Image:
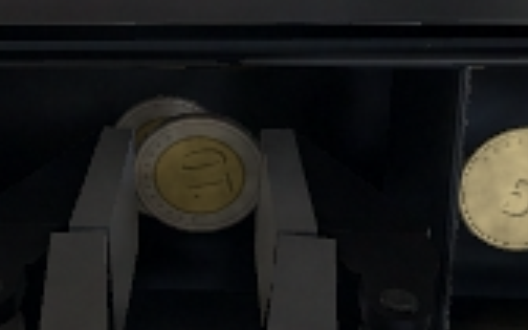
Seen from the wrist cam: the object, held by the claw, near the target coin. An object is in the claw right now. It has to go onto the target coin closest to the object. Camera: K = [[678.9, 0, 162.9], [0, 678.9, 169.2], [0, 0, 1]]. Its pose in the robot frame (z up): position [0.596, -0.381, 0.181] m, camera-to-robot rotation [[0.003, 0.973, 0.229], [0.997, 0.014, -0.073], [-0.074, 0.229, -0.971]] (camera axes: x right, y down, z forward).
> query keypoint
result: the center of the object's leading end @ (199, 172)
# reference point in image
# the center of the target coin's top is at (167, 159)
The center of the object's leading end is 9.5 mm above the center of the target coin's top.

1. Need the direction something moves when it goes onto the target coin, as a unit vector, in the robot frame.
[0.00, 0.00, -1.00]
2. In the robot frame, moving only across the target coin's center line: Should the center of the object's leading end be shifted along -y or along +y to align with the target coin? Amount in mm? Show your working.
Move right ≈ -7.1 mm, along [0.00, 1.00, 0.00]
Move toward the bottom of the picture ≈ -0.4 mm, along [1.00, 0.00, 0.00]
y: -7.1 × 1.0 + -0.4 × 0.0 = -7.1 mm
=> -y, 7.1 mm
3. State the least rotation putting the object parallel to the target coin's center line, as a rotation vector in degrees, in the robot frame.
[0, -18, 0]
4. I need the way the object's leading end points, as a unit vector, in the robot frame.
[-0.31, -0.01, -0.95]
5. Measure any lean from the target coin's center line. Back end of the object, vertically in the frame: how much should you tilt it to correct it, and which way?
18°, up
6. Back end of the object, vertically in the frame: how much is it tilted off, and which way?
18°, down
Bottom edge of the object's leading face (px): (198, 226)
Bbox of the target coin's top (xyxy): [105, 97, 230, 219]
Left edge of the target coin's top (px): (104, 158)
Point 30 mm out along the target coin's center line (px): (155, 197)
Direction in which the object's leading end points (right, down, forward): [0.06, -0.52, 0.85]
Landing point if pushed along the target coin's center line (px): (200, 161)
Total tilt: 18 degrees
